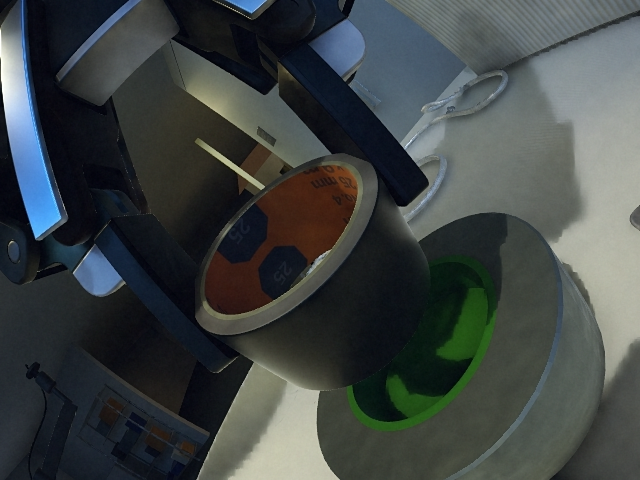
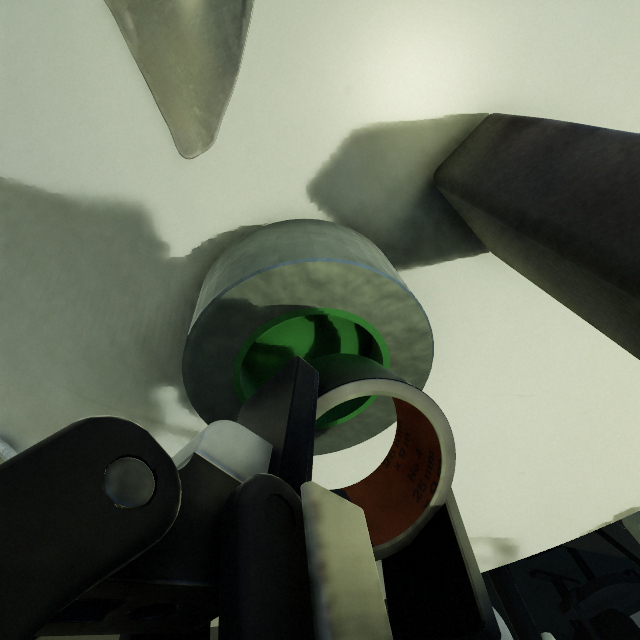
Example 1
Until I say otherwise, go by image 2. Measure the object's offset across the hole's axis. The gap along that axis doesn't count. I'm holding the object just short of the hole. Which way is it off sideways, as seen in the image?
Right.

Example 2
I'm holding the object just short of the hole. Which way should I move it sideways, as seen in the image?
Left.

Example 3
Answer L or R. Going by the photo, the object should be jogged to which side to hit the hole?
L

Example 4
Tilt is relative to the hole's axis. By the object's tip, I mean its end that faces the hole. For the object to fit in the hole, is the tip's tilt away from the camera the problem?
Yes

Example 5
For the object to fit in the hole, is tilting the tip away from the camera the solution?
No

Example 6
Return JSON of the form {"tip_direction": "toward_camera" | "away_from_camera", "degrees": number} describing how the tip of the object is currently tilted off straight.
{"tip_direction": "away_from_camera", "degrees": 22.5}

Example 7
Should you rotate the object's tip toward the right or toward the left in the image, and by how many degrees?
Toward the right, 10.0°
